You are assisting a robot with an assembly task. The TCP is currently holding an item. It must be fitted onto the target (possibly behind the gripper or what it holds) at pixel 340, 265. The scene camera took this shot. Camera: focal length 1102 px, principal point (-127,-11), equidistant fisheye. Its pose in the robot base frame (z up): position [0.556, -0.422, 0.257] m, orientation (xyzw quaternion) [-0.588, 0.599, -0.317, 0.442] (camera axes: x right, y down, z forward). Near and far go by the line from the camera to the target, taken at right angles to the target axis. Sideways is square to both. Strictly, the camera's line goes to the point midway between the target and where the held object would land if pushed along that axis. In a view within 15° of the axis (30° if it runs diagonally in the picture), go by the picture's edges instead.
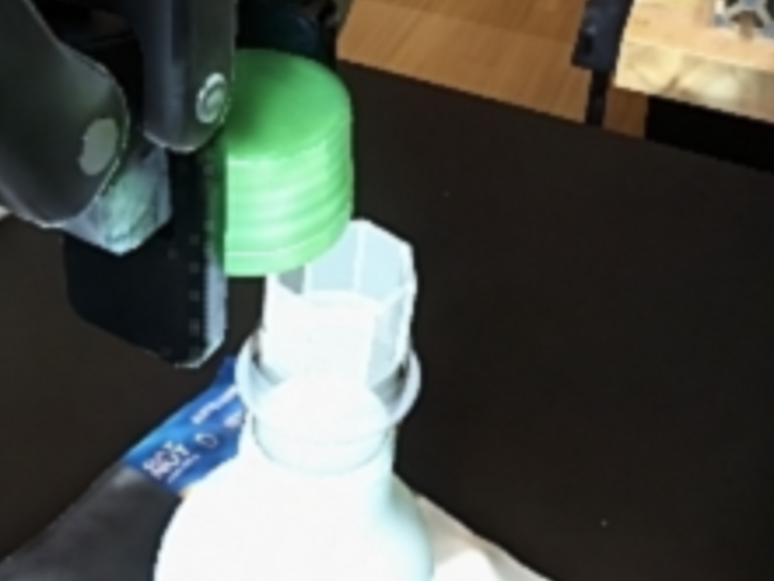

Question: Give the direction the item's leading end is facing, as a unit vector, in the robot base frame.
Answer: [0.02, -0.06, -1.00]
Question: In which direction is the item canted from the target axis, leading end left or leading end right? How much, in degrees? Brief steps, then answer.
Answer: Leading end at (253,209)
10 mm back along its center line: (250,147)
If it were straight, that would be at (255,145)
The difference has a component of 4.2 px left
At about 7.9 px/mm, that's 4.2 / 7.9 = 0.5 mm
Its tail end leans asin(0.5 / 10) = 3° that way, so its leading end points right
So: 3 degrees right
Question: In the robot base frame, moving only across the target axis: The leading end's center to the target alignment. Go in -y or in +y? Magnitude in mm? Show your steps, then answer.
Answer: Move right ≈ 12.1 mm, along [-0.28, -0.96, 0.00]
Move away from the camera ≈ -3.0 mm, along [0.96, -0.28, 0.00]
y: 12.1 × -0.96 + -3.0 × -0.28 = -10.8 mm
So: 10.8 mm -y
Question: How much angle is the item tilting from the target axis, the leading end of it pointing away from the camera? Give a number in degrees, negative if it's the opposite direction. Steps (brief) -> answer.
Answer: If it were straight, the item would be seen about 53° from end-on
It's seen about 51° from end-on
Its tail end leans 53 - 51 = 2° toward the camera, so its leading end points away from the camera
So: 2
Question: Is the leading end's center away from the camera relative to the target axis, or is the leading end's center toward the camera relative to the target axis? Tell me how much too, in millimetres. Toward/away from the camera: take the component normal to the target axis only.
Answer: 3.0 mm away
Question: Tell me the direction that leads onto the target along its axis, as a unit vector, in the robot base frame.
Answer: [0.00, 0.00, -1.00]
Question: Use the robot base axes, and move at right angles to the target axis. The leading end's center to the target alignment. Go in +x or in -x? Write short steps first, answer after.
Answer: Move right ≈ 12.1 mm, along [-0.28, -0.96, 0.00]
Move away from the camera ≈ -3.0 mm, along [0.96, -0.28, 0.00]
x: 12.1 × -0.28 + -3.0 × 0.96 = -6.3 mm
So: -x
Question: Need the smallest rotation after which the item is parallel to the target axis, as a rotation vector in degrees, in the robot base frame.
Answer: [3, 1, 0]
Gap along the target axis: 6.2 mm
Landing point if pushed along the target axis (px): (251,247)
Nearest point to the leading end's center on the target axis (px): (344,228)
